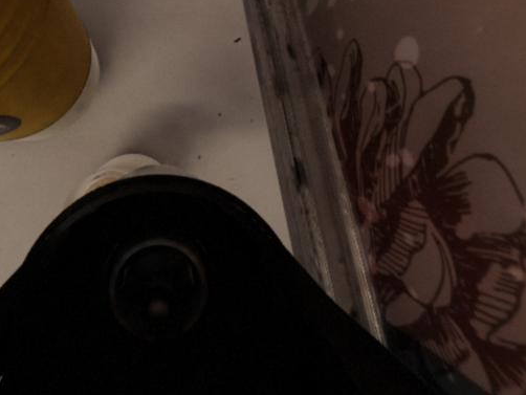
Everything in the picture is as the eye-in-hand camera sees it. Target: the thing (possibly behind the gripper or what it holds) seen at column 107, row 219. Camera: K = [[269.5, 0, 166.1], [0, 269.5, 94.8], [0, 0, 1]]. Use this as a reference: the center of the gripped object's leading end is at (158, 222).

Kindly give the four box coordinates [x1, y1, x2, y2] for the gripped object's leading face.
[100, 164, 215, 282]

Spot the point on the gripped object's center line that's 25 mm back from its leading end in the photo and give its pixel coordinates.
(158, 254)

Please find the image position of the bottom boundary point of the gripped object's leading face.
(157, 282)

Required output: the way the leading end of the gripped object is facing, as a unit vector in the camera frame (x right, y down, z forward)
[-0.03, 0.06, 1.00]

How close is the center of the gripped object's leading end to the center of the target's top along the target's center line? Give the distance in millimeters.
5.2 mm

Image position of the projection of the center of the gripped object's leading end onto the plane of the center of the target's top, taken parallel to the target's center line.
(158, 219)

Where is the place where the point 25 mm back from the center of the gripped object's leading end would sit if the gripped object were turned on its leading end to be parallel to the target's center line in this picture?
(155, 238)

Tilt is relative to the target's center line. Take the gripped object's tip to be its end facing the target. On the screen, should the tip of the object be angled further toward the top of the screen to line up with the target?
No

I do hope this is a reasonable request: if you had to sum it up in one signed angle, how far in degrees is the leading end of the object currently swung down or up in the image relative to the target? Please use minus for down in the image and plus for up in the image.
+11°

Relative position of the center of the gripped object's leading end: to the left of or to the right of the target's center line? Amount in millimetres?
21.9 mm right

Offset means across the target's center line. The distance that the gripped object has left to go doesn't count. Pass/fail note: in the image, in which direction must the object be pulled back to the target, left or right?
Left

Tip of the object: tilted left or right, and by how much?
Left by 2°
